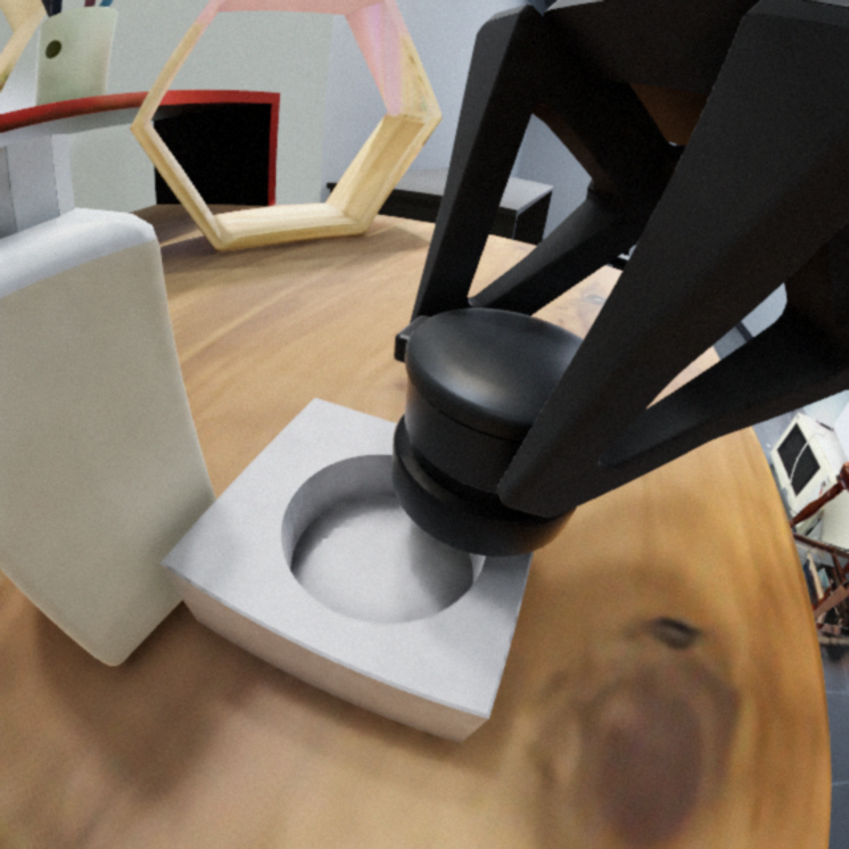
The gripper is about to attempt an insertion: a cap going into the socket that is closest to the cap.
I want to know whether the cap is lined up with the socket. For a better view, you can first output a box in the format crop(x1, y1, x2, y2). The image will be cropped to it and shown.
crop(240, 250, 770, 780)
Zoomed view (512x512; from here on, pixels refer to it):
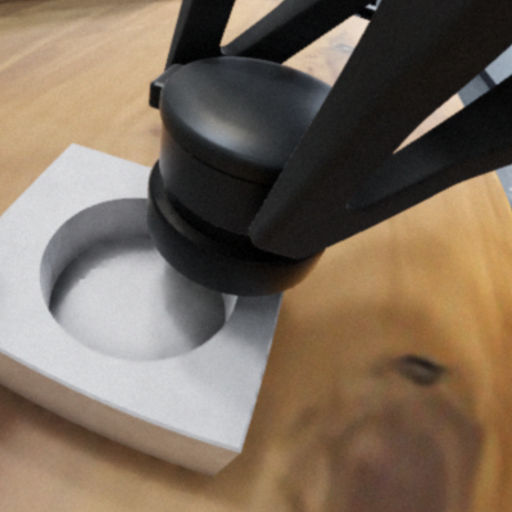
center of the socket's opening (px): (139,267)
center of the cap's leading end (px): (236,223)
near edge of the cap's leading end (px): (228,297)
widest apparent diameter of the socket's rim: 200 px
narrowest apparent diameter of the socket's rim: 162 px
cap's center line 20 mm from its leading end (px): (254,157)
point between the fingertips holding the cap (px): (221,161)
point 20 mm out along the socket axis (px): (144,203)
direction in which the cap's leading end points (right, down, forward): [-0.10, 0.78, 0.62]
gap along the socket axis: 4 mm
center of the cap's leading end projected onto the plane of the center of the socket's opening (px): (233,232)
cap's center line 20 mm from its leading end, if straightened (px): (254,157)
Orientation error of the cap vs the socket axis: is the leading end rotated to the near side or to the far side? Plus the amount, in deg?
0°
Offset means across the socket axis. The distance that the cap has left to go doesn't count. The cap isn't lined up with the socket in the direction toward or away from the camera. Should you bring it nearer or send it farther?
Nearer
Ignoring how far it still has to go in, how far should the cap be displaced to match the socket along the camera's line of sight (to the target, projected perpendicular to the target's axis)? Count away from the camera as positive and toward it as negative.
-16 mm
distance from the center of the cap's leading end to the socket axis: 26 mm
